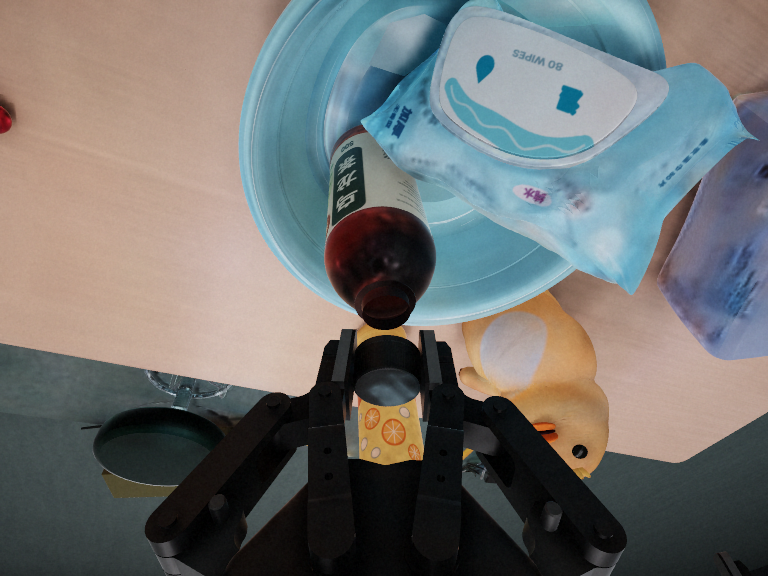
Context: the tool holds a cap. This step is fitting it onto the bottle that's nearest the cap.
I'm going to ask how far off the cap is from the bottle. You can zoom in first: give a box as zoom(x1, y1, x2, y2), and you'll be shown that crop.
zoom(320, 230, 480, 390)
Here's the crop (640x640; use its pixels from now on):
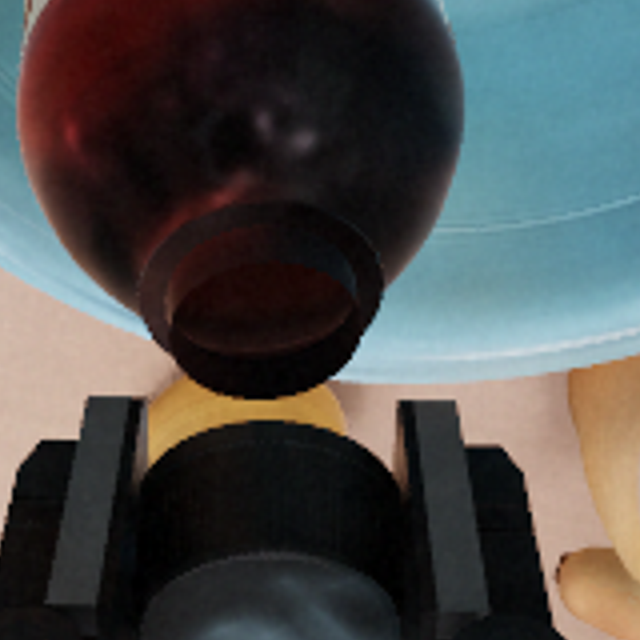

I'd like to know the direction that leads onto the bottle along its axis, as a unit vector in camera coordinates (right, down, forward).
[-0.08, -0.66, 0.75]

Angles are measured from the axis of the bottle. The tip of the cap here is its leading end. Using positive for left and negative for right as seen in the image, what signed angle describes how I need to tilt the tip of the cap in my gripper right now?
5°

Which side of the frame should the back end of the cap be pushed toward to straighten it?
Right

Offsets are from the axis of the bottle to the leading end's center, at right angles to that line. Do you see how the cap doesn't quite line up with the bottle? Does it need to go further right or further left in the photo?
It needs to go further right.

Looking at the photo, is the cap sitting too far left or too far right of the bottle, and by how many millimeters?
Too far left, 2.0 mm

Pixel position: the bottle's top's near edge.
x=251, y=203

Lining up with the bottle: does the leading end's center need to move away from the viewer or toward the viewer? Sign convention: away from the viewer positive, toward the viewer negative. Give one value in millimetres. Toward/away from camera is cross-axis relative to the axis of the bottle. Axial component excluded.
-1.5

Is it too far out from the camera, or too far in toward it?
Too far out from the camera, 1.5 mm.

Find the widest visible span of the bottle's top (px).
246 px

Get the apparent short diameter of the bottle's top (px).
177 px

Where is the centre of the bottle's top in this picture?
x=261, y=296

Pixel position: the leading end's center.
x=269, y=507

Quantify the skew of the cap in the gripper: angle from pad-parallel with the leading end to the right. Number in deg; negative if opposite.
0

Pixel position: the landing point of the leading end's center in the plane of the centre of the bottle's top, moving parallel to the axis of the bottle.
x=247, y=306

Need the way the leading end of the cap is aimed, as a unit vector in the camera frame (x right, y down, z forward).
[0.02, -0.67, 0.75]

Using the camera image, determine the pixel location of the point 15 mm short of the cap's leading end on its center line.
x=268, y=615

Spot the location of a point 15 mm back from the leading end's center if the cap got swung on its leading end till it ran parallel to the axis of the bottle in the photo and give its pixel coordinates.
x=281, y=614

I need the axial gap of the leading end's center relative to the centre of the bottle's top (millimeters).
33.7 mm
